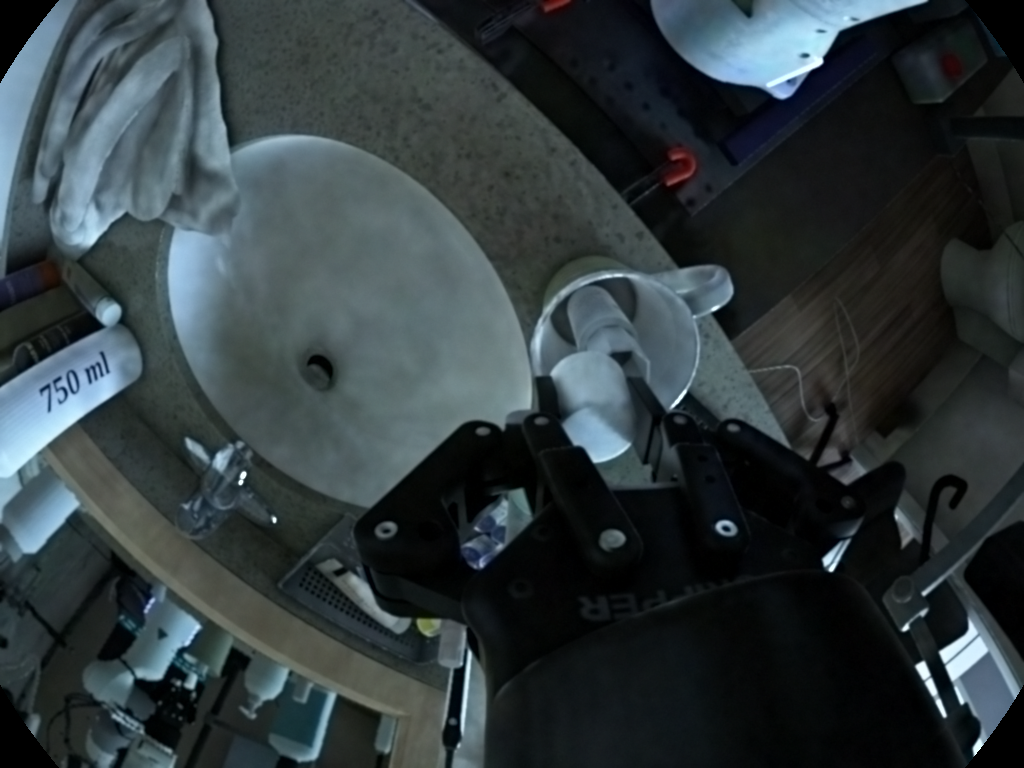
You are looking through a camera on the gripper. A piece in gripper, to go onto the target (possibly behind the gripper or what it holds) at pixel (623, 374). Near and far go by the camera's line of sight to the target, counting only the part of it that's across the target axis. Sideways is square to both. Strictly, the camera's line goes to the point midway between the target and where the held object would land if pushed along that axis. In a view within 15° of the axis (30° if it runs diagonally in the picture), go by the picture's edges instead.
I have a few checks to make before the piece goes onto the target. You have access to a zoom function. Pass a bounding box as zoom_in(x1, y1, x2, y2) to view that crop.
zoom_in(470, 210, 730, 470)
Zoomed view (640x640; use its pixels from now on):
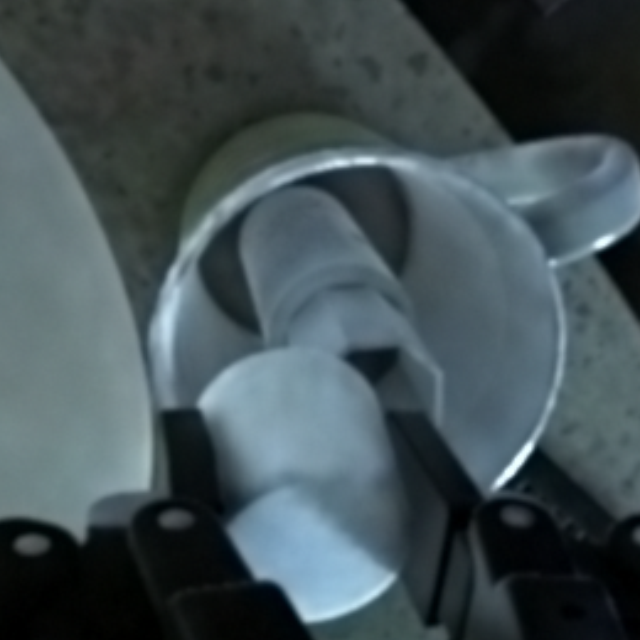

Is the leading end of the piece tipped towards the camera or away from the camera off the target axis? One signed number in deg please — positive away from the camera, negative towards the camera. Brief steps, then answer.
If it were straight, the piece would be seen about 27° from end-on
It's seen about 36° from end-on
Its rear end leans 36 - 27 = 9° away from the camera, so its leading end points towards the camera
So: -9

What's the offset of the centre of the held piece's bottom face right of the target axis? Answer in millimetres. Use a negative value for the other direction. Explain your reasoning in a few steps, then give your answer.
Leading end at (284, 424), target at (377, 404)
Gap along the axis ≈ 14.6 mm
Pushed straight on, it lands at (275, 391)
Its miss has a component of 90.1 px left
Scale that way ≈ 5.1 px/mm
Offset = 90.1 / 5.1 = 17.7 mm
So: -17.7

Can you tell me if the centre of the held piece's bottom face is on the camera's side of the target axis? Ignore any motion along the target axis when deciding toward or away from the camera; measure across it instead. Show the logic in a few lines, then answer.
Leading end at (284, 424), target at (377, 404)
Gap along the axis ≈ 14.6 mm
Pushed straight on, it lands at (275, 391)
Its miss has a component of 49.7 px towards the camera
Scale that way ≈ 4.6 px/mm
Offset = 49.7 / 4.6 = 10.8 mm
So: yes

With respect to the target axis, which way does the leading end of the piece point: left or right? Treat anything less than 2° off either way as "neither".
right

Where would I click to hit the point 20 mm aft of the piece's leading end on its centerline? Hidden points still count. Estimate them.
(300, 495)

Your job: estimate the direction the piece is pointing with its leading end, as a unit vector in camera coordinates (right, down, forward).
[0.02, -0.58, 0.81]
